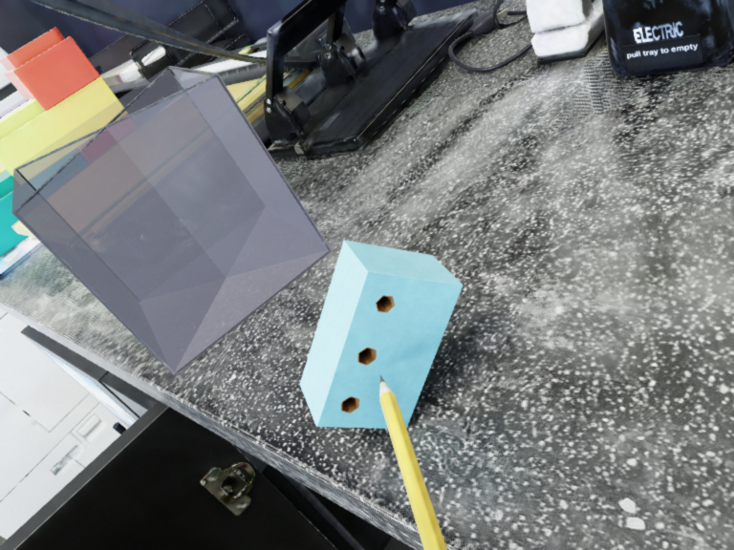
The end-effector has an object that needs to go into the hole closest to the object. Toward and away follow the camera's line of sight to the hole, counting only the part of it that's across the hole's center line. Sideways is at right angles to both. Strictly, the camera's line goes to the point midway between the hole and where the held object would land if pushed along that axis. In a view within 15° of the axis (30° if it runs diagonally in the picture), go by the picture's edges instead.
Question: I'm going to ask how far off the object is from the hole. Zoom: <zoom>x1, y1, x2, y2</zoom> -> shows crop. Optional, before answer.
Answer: <zoom>330, 330, 430, 430</zoom>
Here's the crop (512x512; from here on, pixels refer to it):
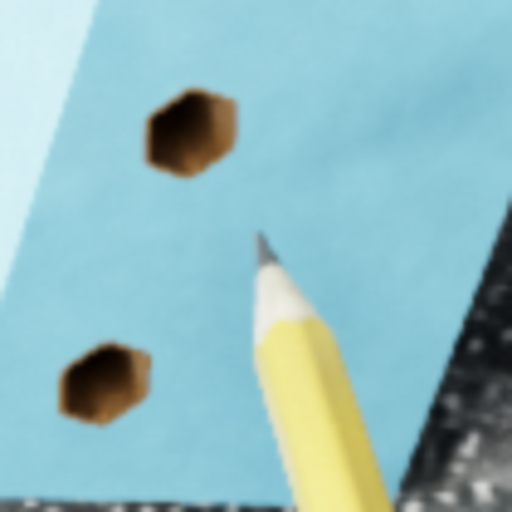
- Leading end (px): (258, 233)
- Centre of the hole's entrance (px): (190, 133)
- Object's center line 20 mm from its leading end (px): (307, 390)
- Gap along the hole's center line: 0.65 cm
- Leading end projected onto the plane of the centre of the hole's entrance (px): (233, 191)

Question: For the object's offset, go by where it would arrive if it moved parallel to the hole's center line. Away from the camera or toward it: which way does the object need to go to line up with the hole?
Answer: toward

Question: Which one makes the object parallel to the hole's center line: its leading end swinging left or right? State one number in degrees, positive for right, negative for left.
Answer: -9

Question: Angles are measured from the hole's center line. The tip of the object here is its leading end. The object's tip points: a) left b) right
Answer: b
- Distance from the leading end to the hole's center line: 0.83 cm
